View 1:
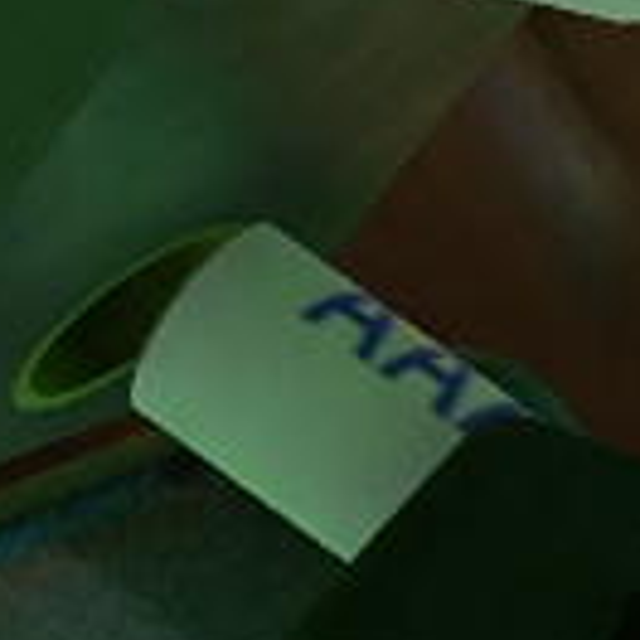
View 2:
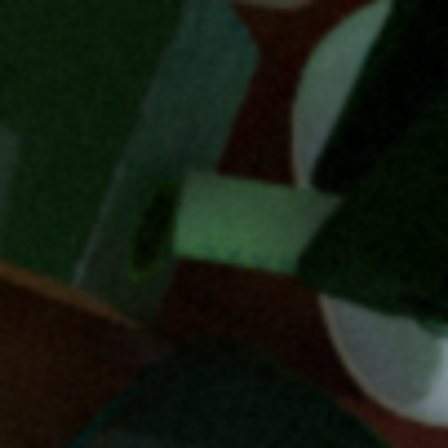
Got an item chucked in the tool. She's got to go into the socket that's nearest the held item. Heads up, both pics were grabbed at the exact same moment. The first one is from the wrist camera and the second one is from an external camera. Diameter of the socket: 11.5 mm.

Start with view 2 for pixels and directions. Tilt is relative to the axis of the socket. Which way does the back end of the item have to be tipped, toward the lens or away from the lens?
Toward the lens
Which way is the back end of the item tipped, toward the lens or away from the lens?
Away from the lens
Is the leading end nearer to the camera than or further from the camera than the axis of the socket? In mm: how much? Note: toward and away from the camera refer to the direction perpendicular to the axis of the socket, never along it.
0.5 mm further
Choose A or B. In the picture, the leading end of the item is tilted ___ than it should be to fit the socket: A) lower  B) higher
A
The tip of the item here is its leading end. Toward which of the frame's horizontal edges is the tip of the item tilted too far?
Toward the bottom edge
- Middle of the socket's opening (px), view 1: (134, 316)
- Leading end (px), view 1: (194, 309)
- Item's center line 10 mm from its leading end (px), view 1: (369, 436)
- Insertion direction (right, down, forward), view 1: [-0.61, -0.78, 0.15]
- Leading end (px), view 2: (178, 211)
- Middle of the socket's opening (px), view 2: (153, 230)
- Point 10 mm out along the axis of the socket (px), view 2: (228, 256)
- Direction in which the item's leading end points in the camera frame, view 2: [-0.98, -0.17, 0.06]
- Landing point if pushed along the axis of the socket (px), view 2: (163, 206)
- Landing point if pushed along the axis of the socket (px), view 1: (168, 275)
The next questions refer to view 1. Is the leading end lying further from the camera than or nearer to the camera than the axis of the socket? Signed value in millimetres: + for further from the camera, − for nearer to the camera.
-2.1
